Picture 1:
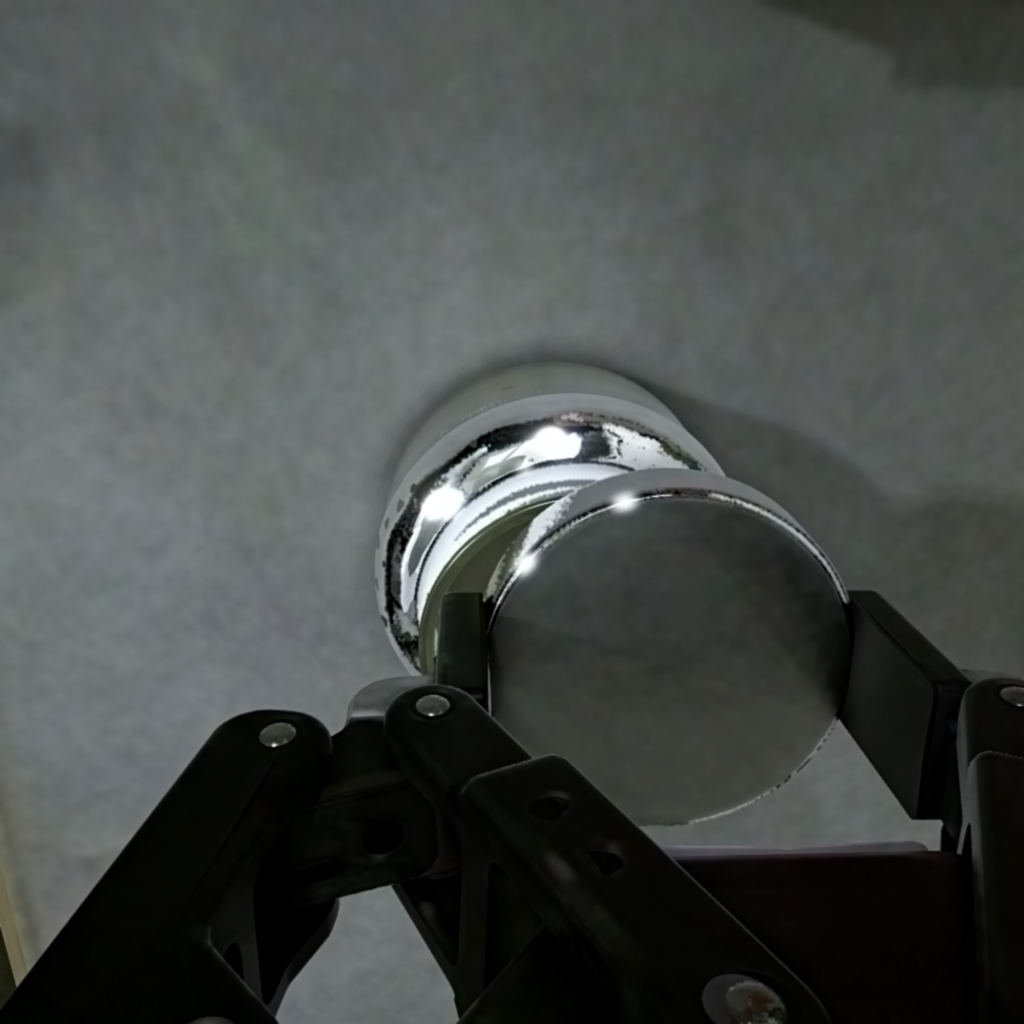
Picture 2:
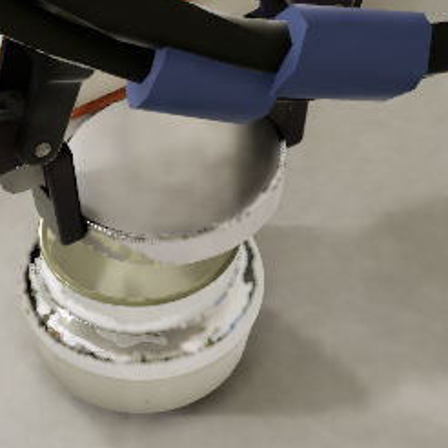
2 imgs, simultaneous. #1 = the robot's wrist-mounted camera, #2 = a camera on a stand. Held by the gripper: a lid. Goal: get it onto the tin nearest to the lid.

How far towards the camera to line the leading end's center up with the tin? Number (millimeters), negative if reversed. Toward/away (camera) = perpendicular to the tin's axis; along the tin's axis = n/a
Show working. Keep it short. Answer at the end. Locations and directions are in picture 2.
Picture 2: leading end at (164, 185), tin at (135, 224)
Picture 1: leading end at (656, 637), tin at (582, 647)
Let g be the gap along the axis, d the offset away from picture 2's camera, and s the offset to the right in picture 2
s ≈ 7.9 mm
In picture 2 it looks 11.9 mm out along the axis: 0.62 g + 0.78 d - 0.02 s = 11.9
In picture 1 it looks 1.7 mm out along the axis: 0.54 g - 0.59 d + 0.6 s = 1.7
Solving: g = 6.0 mm, d = 10.7 mm
Final answer: 10.7
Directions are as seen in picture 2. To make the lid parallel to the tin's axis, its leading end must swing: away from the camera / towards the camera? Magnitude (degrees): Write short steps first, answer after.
If it were straight, the lid would be seen about 41° from end-on
It's seen about 43° from end-on
Its tail end leans 43 - 41 = 2° away from the camera, so its leading end points towards the camera
Final answer: Away, 2°
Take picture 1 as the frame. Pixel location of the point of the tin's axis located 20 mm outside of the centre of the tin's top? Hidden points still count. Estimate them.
(599, 710)
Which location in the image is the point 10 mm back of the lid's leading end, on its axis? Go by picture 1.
(666, 665)
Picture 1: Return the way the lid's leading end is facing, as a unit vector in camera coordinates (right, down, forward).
[-0.03, -0.33, 0.94]
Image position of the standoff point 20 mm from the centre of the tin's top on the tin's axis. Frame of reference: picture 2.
(136, 181)
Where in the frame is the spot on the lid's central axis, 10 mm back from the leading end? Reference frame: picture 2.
(163, 162)
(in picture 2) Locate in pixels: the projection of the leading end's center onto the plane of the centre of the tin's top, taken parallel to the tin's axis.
(163, 197)
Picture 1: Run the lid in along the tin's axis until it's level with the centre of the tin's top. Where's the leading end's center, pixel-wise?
(649, 621)
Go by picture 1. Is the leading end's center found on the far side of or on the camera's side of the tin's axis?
Camera's side
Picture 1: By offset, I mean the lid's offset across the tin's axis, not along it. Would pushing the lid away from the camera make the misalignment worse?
No
